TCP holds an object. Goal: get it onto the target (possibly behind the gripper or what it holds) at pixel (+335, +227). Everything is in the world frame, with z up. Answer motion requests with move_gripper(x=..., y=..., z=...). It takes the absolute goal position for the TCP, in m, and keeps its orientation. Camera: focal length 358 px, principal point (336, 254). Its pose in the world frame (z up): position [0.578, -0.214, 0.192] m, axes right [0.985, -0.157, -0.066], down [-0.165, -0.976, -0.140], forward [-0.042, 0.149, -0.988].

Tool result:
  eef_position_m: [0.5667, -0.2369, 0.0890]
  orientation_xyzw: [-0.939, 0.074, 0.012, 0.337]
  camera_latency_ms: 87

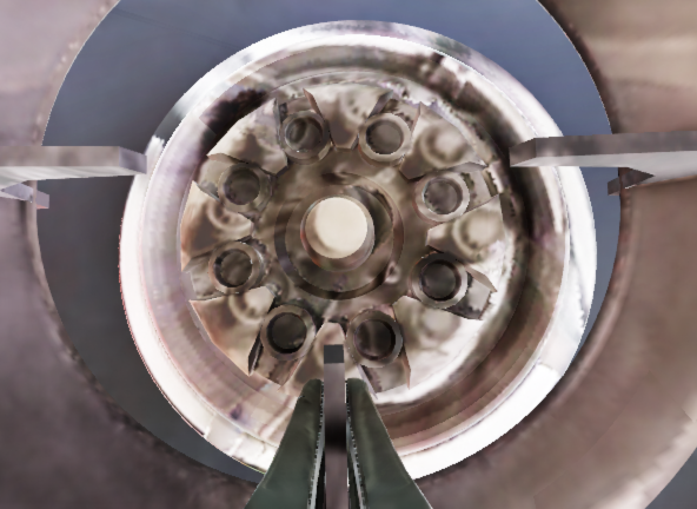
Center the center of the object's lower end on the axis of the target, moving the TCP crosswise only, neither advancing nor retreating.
move_gripper(x=0.5661, y=-0.2446, z=0.0890)

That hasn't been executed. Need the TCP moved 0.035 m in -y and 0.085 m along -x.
move_gripper(x=0.4817, y=-0.2719, z=0.0890)
